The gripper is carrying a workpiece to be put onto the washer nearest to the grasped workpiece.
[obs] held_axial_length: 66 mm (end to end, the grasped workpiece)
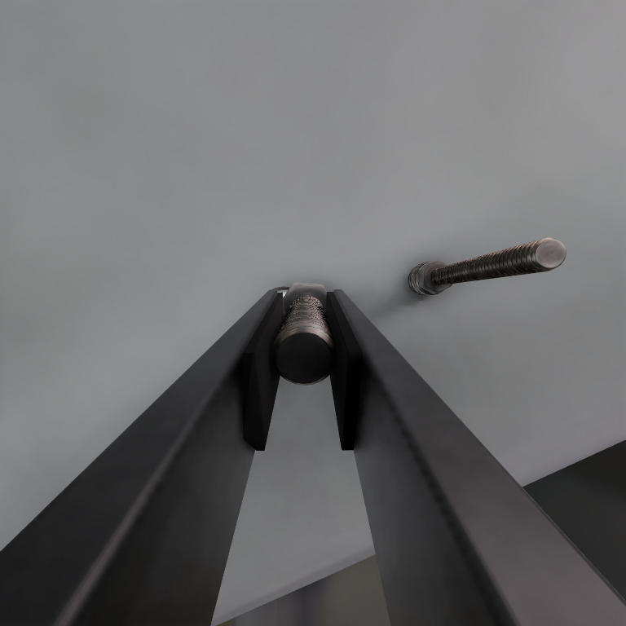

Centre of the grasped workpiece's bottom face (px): (306,307)
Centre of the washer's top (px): (283,315)
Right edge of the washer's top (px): (313,315)
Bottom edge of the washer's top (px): (284,344)
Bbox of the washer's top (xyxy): [255, 286, 313, 344]
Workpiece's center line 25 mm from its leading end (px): (306,319)
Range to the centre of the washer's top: 12.5 cm
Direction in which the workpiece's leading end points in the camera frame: [-0.02, -0.24, 0.97]
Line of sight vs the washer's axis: 12°
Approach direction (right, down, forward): [0.05, -0.06, 1.00]

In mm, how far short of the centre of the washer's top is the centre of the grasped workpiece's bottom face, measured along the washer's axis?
Can't tell exactly when looking along the axis: about 0 to 12 mm. A side view would settle it.
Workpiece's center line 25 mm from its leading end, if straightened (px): (302,309)
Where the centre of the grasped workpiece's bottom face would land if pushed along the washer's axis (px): (307,307)

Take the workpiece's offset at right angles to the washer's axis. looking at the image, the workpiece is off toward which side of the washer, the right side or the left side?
the right side

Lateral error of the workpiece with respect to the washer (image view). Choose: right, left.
Right

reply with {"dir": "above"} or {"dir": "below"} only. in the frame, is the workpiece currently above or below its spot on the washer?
{"dir": "above"}

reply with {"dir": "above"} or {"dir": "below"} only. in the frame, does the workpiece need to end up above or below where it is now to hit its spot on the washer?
{"dir": "below"}

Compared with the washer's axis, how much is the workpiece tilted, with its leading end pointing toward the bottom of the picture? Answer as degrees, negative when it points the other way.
-10

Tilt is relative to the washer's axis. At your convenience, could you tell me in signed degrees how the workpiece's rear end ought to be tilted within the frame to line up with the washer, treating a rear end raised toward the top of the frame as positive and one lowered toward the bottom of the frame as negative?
+10°

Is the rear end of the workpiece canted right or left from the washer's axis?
Right

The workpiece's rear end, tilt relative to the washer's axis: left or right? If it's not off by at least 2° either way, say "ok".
Right
